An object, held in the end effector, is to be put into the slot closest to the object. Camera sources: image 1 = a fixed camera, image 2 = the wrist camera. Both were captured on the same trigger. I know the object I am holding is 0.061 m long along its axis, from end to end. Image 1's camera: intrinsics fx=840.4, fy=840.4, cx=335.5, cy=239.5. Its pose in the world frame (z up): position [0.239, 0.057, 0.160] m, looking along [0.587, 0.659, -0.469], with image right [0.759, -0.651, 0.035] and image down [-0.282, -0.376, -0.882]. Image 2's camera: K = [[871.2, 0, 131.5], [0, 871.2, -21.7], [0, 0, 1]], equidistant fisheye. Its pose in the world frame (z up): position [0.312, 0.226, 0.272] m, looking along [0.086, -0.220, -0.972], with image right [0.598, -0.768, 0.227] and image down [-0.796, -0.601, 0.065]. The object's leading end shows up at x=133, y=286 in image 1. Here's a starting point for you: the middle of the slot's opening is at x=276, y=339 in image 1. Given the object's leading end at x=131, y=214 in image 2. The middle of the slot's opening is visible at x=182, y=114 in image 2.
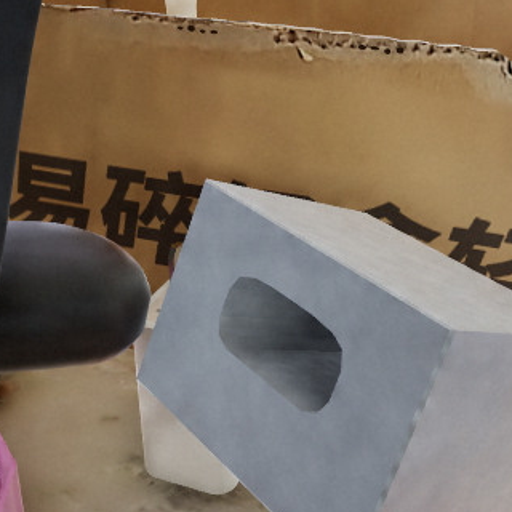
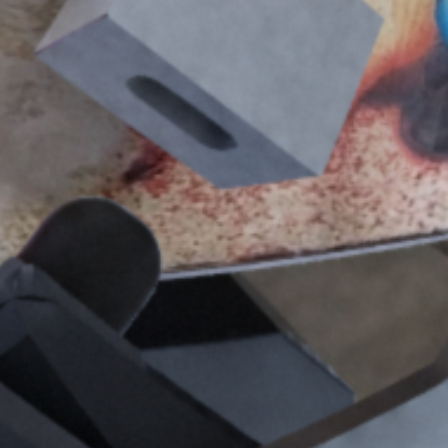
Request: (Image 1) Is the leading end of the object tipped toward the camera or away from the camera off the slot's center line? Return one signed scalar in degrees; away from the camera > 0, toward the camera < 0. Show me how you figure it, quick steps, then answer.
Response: Leading end at x=133, y=286
10 mm back along its center line: x=66, y=288
If it were straight, that would be at x=71, y=280
The difference has a component of 5.5 px away from the camera
At about 3.8 px/mm, that's 5.5 / 3.8 = 1.4 mm
Its back end leans asin(1.4 / 10) = 8° that way, so its leading end points toward the camera
=> -8

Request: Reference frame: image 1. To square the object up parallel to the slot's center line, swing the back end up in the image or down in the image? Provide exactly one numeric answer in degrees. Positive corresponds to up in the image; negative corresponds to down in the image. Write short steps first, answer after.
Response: Leading end at x=133, y=286
10 mm back along its center line: x=66, y=288
If it were straight, that would be at x=71, y=280
The difference has a component of 7.8 px down in the image
At about 7.31 px/mm, that's 7.8 / 7.31 = 1.1 mm
Its back end leans asin(1.1 / 10) = 6° that way, so its leading end points up in the image
=> 6

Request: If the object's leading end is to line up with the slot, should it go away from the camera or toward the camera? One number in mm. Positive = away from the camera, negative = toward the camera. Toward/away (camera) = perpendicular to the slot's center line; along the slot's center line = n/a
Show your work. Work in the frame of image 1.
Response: Image 1: leading end at x=133, y=286, slot at x=276, y=339
Image 2: leading end at x=131, y=214, slot at x=182, y=114
Let g be the gap along the axis, d the offset away from image 1's camera, and s the offset downward in image 1
s ≈ -7.0 mm
In image 1 it looks 21.1 mm out along the axis: 0.72 g + 0.69 d + 0.02 s = 21.1
In image 2 it looks 0.2 mm across the axis (right is positive): -1.0 d + 0.01 s = 0.2
Solving: g = 29.8 mm, d = -0.3 mm
=> 0.3

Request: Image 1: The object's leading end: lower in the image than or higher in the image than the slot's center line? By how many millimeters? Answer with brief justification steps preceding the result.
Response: Leading end at x=133, y=286, slot at x=276, y=339
Gap along the axis ≈ 29.6 mm
Pushed straight in, it lands at x=280, y=298
Its miss has a component of 41.0 px up in the image
Scale that way ≈ 5.89 px/mm
Offset = 41.0 / 5.89 = 7.0 mm
=> higher, 7.0 mm

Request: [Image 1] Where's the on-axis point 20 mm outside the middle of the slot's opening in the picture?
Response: x=181, y=336

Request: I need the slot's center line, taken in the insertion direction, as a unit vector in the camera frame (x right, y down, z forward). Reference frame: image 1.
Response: [0.67, 0.11, 0.73]

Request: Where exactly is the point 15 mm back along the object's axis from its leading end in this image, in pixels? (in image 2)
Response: x=90, y=268

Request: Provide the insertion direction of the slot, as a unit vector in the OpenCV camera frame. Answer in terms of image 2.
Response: [0.45, -0.75, 0.49]

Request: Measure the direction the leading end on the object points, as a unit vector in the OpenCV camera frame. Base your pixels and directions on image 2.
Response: [0.58, -0.73, 0.37]

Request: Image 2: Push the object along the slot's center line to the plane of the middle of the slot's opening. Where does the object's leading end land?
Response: x=188, y=104

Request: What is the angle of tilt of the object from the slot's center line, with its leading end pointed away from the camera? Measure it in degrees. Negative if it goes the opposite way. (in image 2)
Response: -6

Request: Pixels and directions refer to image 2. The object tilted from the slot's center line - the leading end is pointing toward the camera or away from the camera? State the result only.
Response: toward
